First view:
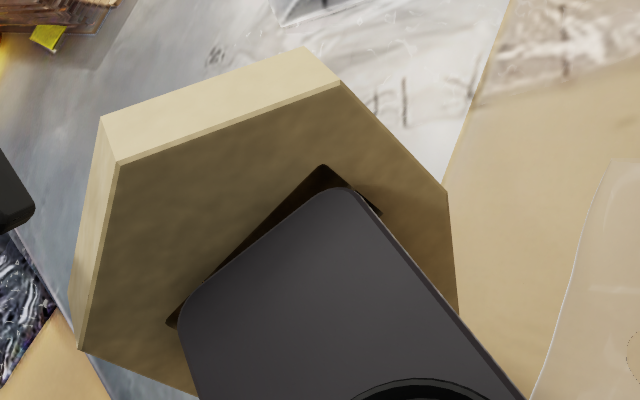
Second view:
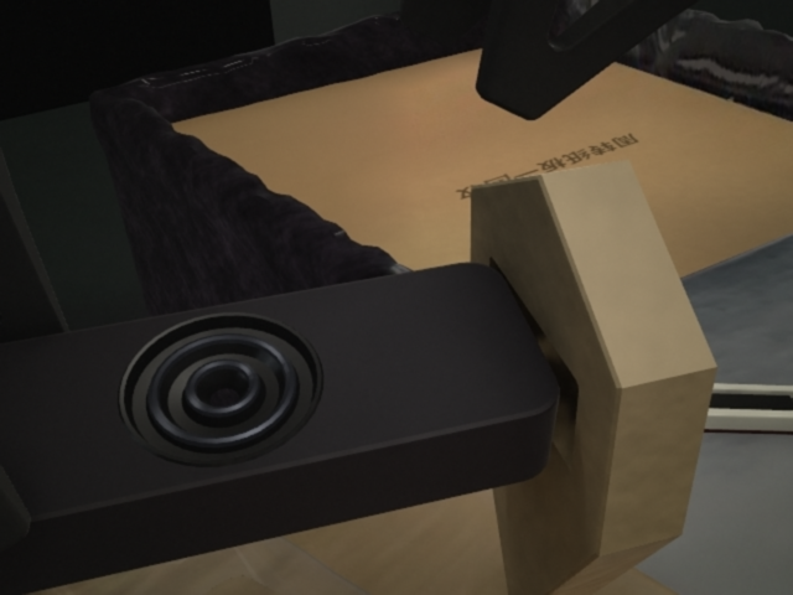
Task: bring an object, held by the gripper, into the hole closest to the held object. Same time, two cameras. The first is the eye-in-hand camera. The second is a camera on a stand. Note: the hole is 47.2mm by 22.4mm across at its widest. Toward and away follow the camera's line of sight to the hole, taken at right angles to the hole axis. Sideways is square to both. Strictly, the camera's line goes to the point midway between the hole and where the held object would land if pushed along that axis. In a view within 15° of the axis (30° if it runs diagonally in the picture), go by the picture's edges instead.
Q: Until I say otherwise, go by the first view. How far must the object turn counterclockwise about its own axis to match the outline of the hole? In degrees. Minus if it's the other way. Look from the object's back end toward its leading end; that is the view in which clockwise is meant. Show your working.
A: Across its leading end, its midline runs from (209, 318) to (349, 209)
Matched to the hole, that would run from (217, 324) to (342, 202)
So it's rolled about 8° clockwise
So: 8

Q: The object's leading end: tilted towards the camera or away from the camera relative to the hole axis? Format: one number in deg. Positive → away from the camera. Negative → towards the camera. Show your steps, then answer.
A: If it were straight, the object would be seen about 44° from end-on
It's seen about 43° from end-on
Its back end leans 44 - 43 = 1° towards the camera, so its leading end points away from the camera
So: 1

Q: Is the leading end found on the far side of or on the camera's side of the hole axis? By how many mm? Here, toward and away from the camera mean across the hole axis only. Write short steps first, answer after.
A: The first view: leading end at (279, 264), hole at (275, 266)
The second view: leading end at (527, 358), hole at (527, 355)
Let g be the gap along the axis, d the offset away from the first view's camera, and s the offset to the right in the first view
s ≈ 0.8 mm
In the first view it looks -0.1 mm out along the axis: 0.7 g + 0.72 d = -0.1
In the second view it looks 0.1 mm out along the axis: 0.95 g + 0.28 d - 0.16 s = 0.1
Solving: g = 0.4 mm, d = -0.5 mm
So: 0.5 mm to the camera's side

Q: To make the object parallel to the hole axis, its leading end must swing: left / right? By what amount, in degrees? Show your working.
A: Leading end at (279, 264)
30 mm back along its center line: (335, 367)
If it were straight, that would be at (339, 366)
The difference has a component of 3.2 px left
At about 5.72 px/mm, that's 3.2 / 5.72 = 0.6 mm
Its back end leans asin(0.6 / 30) = 1° that way, so its leading end points right
So: 1° left

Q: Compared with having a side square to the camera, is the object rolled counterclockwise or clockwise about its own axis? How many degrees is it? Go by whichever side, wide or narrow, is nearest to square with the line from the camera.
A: 12° counterclockwise
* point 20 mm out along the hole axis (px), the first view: (313, 331)
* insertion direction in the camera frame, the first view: [-0.40, -0.53, 0.75]
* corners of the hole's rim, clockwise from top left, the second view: (489, 253), (579, 385), (571, 471), (487, 332)
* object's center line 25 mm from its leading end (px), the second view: (412, 379)
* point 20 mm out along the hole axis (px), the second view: (436, 375)
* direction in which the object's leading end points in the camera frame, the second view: [0.97, -0.16, 0.20]
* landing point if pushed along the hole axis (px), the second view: (529, 357)
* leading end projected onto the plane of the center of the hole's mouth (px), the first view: (278, 263)

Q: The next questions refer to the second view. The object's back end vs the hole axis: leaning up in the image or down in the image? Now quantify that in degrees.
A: 1° up

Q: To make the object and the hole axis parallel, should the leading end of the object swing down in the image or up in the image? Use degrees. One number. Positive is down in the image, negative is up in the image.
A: -1

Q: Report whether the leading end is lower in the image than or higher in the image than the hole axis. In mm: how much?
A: 0.5 mm lower

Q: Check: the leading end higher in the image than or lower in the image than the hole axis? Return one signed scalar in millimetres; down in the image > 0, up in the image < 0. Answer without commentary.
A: 0.5
